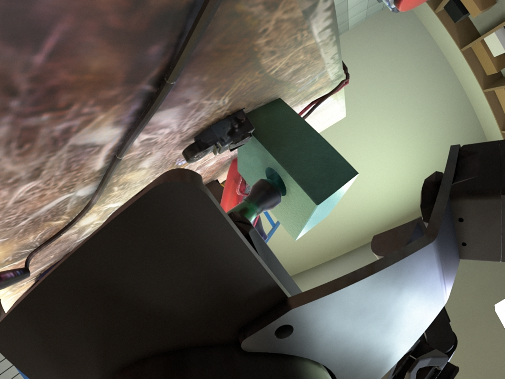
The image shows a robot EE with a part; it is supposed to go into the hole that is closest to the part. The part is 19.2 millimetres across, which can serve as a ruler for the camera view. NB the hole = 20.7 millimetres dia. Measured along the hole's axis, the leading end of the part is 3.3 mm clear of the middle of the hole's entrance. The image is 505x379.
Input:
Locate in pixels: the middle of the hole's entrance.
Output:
(275, 181)
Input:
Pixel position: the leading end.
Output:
(273, 187)
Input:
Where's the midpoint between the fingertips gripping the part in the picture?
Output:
(200, 248)
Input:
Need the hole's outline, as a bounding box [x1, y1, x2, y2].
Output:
[265, 167, 286, 196]
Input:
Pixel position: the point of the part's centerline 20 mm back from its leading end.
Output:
(250, 208)
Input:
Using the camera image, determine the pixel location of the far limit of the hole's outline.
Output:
(270, 185)
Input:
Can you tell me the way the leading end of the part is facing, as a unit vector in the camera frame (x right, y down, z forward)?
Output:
[0.73, -0.61, 0.31]
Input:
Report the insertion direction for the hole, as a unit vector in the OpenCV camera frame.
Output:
[0.80, -0.51, 0.31]
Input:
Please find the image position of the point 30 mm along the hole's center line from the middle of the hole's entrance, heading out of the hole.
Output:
(235, 207)
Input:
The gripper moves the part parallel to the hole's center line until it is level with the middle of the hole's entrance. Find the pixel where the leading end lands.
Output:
(277, 185)
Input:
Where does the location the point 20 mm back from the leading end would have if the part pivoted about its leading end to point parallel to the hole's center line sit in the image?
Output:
(247, 204)
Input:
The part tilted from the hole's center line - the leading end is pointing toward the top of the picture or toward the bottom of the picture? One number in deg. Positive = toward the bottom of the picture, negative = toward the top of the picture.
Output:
-7
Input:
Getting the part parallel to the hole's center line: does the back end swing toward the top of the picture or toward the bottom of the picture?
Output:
up
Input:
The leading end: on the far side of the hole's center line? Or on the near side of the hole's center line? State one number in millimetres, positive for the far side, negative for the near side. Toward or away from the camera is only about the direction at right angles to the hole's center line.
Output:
-0.3
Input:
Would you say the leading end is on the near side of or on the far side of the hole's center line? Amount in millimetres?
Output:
near side, 0.3 mm
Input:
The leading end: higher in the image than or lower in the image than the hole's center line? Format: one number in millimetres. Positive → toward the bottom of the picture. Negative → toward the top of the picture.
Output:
2.5
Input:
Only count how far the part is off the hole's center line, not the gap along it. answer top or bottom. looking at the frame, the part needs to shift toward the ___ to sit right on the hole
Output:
top
